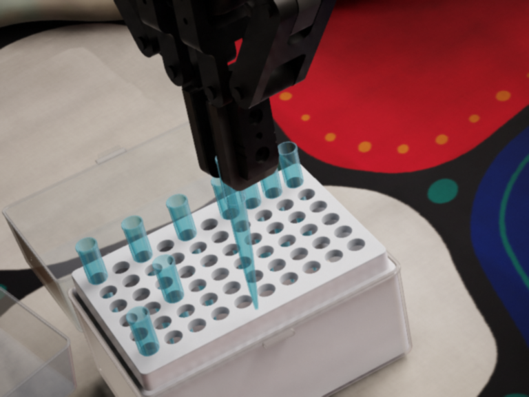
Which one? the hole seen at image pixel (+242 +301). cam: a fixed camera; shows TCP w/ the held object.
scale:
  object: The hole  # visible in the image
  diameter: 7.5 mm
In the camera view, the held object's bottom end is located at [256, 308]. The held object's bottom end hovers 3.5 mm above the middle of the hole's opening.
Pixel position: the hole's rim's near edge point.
[244, 307]
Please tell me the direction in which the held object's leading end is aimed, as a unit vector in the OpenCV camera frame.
[0.15, 0.83, 0.54]
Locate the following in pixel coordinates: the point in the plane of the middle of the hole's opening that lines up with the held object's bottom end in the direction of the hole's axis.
[258, 315]
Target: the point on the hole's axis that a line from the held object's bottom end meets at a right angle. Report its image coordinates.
[241, 295]
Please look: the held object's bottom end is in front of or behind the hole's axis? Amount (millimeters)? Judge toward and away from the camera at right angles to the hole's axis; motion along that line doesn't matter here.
10.3 mm in front
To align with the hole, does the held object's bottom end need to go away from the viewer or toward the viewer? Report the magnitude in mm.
10.3 mm away
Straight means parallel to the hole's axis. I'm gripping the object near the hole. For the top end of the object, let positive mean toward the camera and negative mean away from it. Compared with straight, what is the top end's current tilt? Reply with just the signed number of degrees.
-5
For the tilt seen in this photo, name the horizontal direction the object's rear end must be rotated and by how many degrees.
Left, 3°
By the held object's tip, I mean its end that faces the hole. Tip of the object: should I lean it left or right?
Right.
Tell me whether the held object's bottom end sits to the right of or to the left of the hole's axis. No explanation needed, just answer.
right
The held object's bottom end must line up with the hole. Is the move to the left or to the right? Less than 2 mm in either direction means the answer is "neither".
left
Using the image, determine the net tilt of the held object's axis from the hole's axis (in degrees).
6
